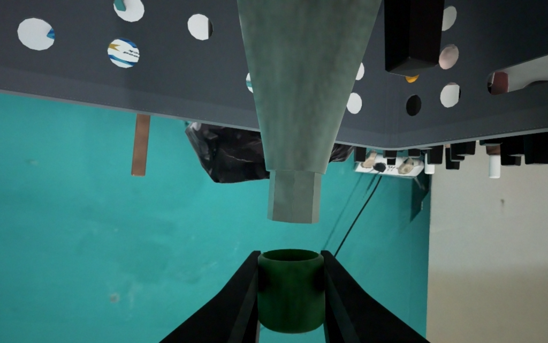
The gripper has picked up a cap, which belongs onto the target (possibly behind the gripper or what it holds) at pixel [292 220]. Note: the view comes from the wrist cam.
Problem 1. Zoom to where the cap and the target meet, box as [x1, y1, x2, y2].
[190, 183, 350, 343]
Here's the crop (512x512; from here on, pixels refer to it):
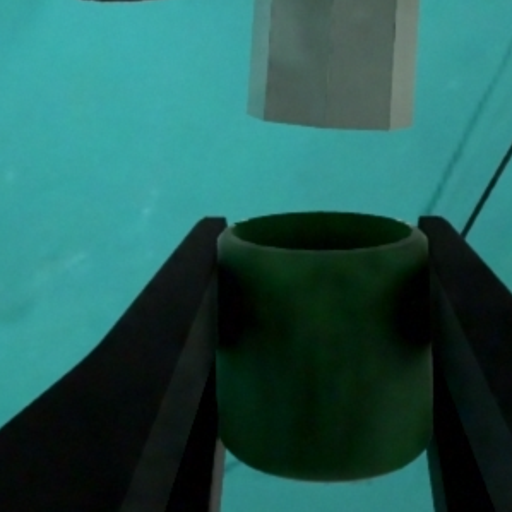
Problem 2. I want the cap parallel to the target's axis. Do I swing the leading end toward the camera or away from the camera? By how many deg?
1° away
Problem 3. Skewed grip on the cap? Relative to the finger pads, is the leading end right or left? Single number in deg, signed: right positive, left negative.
0
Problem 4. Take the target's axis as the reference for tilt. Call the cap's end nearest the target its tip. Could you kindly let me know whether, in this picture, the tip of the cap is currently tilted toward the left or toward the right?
The tip is tilted toward the left.
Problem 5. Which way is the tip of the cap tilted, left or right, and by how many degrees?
Left, 4 degrees
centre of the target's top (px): (328, 120)
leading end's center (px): (321, 228)
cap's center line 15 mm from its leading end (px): (323, 371)
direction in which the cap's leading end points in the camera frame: [-0.01, -1.00, 0.06]
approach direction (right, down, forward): [0.07, -1.00, 0.06]
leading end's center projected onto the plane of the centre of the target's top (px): (328, 121)
